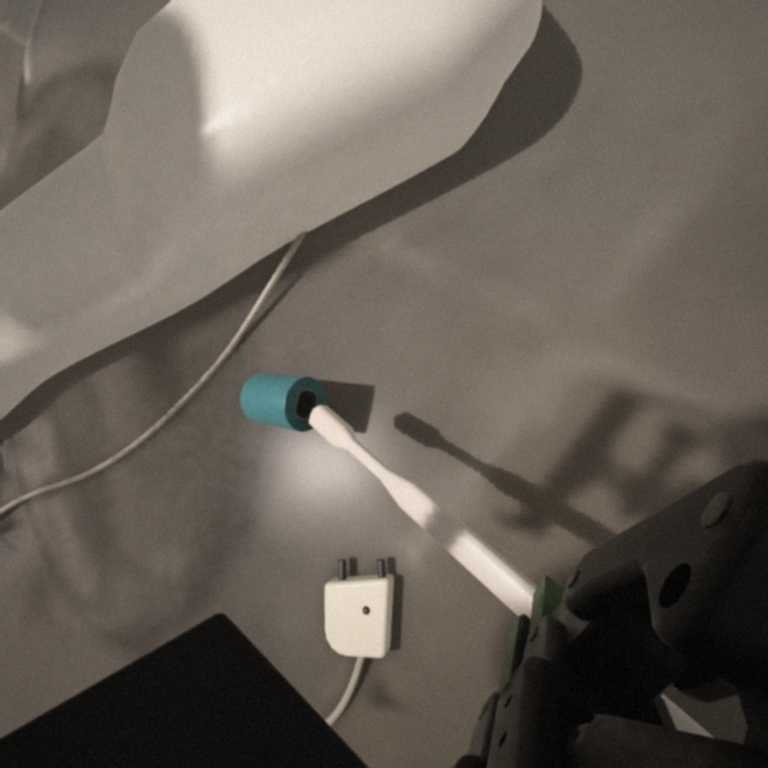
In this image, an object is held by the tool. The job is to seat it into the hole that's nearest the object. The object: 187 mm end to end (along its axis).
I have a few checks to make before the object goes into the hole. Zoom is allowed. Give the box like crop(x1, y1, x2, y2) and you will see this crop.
crop(220, 340, 370, 490)
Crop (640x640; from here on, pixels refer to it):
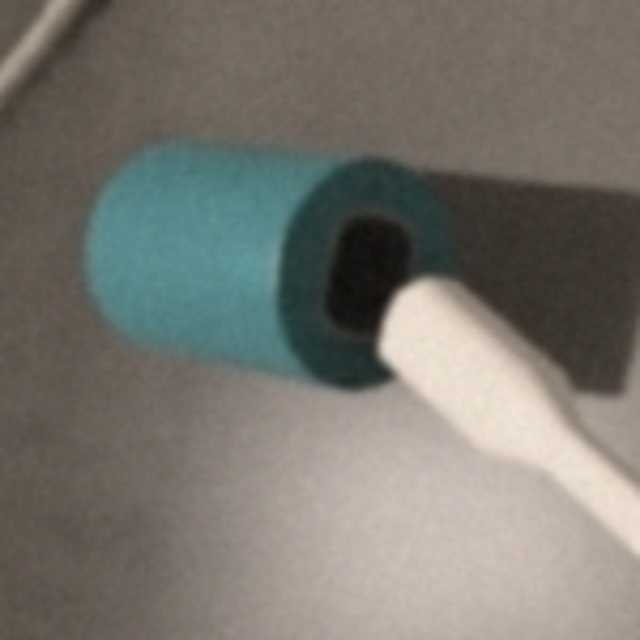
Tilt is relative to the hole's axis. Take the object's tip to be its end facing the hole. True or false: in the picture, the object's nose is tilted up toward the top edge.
True
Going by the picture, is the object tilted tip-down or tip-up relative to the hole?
tip-up
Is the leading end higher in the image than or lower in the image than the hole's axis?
lower
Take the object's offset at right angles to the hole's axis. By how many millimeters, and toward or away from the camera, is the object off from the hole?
8 mm toward the camera.
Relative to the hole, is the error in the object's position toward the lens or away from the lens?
Toward the lens
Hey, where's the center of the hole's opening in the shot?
(369,274)
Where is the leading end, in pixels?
(403,305)
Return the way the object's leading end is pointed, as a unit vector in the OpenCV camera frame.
[-0.66, -0.46, 0.59]
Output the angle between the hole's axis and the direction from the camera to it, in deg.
42 deg
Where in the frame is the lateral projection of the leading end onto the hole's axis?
(452,287)
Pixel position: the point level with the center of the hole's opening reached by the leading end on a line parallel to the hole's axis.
(320,291)
